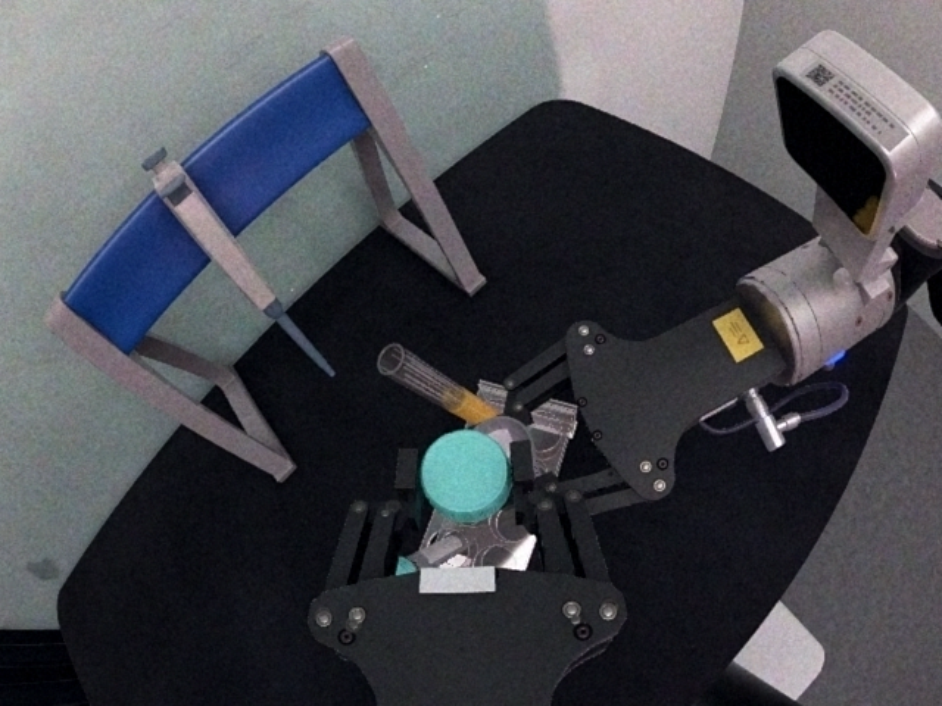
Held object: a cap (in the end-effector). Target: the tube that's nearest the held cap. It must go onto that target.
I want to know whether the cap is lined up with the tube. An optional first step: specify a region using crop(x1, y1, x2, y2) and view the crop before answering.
crop(370, 390, 590, 610)
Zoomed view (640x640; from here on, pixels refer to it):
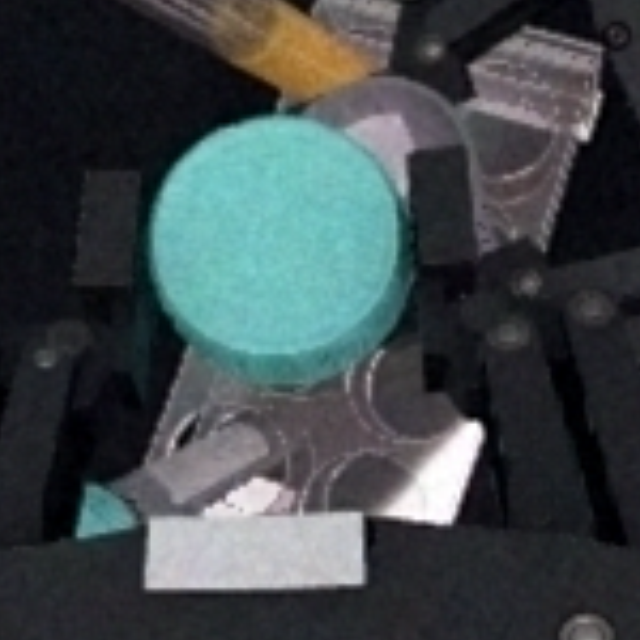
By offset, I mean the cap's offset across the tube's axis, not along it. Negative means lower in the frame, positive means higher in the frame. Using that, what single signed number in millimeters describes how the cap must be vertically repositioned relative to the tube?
+13.3 mm
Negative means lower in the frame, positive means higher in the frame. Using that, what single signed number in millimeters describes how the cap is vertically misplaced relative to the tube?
-13.3 mm
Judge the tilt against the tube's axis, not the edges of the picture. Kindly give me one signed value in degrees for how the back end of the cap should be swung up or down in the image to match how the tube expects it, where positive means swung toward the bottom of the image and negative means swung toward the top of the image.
+6°
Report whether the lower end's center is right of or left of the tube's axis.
left
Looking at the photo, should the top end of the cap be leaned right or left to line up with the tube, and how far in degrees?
Left, 6°
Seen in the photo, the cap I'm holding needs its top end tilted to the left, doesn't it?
Yes
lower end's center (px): (284, 261)
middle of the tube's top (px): (377, 171)
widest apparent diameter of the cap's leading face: 253 px
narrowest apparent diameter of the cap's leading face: 240 px
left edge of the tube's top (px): (278, 175)
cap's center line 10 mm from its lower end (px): (277, 242)
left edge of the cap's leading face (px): (159, 260)
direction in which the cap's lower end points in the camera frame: [0.08, 0.52, 0.85]
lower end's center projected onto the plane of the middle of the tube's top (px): (293, 267)
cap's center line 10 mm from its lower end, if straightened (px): (269, 251)
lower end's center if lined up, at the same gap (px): (371, 162)
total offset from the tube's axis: 17.9 mm
